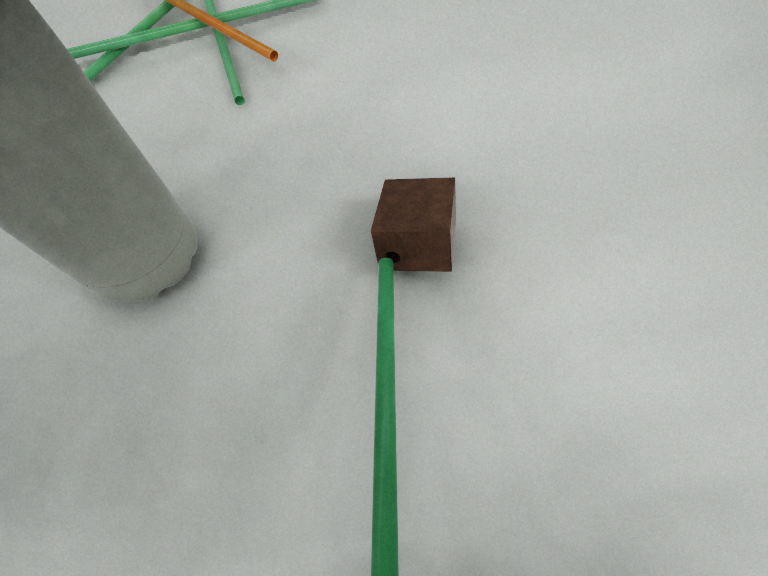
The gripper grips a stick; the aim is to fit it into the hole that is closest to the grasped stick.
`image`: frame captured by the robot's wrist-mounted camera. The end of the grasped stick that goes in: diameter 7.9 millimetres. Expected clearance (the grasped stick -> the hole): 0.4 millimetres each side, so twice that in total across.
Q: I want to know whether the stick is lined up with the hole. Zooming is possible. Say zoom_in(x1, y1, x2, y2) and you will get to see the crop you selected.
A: zoom_in(330, 230, 430, 330)
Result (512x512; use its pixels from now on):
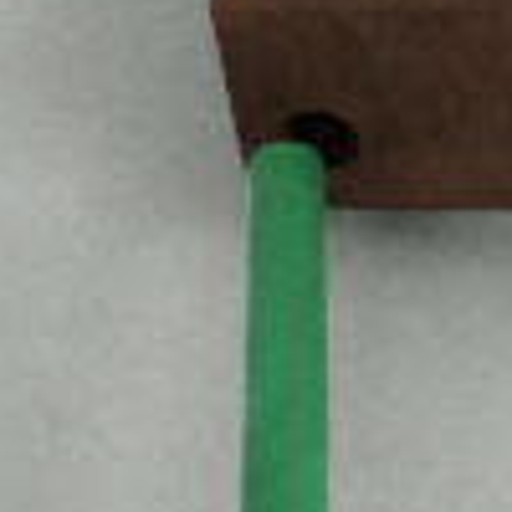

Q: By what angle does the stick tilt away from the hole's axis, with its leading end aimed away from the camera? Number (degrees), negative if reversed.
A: 8

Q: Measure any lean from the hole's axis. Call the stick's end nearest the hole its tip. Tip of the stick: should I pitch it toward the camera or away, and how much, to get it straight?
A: Toward, 8°

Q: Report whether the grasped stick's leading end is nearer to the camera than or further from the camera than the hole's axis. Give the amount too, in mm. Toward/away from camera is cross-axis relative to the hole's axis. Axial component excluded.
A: 2.8 mm nearer

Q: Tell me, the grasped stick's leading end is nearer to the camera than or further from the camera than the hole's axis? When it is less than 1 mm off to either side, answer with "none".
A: Nearer

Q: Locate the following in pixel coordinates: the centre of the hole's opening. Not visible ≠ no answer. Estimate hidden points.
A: [318, 140]

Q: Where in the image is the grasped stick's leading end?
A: [286, 171]

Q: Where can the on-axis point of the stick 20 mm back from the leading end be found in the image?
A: [286, 302]

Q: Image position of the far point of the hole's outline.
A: [312, 168]

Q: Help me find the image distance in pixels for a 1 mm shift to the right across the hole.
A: 9.5

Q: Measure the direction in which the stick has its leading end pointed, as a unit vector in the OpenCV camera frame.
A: [0.00, -0.67, 0.75]

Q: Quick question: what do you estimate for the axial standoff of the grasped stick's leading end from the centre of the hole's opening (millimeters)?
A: 8.1

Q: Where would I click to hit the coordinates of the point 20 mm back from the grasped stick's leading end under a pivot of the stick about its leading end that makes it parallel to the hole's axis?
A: [253, 317]

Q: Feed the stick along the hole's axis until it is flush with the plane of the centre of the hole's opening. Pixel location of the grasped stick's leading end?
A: [298, 117]
